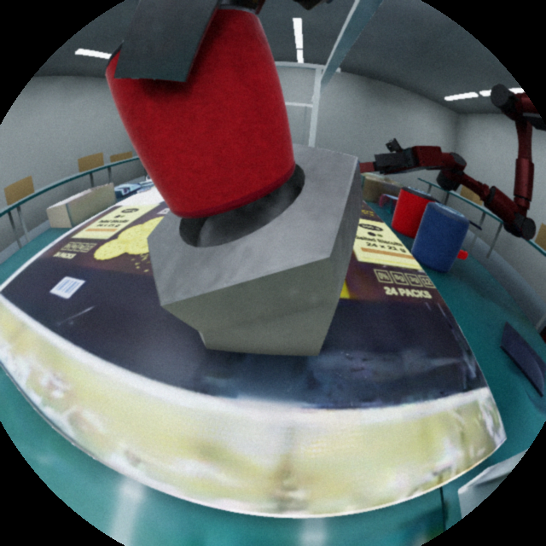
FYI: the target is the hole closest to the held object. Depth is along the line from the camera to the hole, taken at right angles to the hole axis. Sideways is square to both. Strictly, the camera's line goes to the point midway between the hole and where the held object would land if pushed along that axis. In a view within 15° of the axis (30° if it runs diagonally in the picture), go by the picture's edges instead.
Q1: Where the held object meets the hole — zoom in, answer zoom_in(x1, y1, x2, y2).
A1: zoom_in(70, 10, 380, 320)
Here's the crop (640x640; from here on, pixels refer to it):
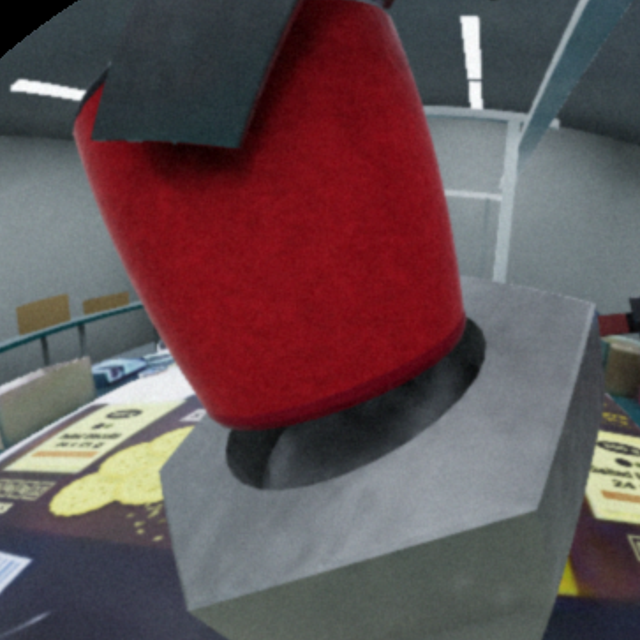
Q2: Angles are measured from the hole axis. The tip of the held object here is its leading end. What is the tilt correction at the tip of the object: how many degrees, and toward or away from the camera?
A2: 2° away from the camera
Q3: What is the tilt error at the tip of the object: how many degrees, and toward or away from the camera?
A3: 2° toward the camera
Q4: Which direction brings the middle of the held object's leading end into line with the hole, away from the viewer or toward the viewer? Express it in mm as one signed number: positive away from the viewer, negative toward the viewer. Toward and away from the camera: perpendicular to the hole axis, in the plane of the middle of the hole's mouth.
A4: -5.0
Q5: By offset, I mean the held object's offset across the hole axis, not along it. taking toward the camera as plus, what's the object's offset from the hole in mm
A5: -5.0 mm
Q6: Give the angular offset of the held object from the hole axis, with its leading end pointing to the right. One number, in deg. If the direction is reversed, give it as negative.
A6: -8
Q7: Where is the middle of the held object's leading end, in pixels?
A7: (331, 352)
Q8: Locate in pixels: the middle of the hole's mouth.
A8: (343, 381)
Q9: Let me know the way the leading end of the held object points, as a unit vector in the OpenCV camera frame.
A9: [0.22, 0.65, 0.73]
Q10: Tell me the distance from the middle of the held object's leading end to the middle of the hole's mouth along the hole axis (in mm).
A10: 7.2
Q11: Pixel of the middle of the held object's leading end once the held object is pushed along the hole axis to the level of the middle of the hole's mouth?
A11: (343, 372)
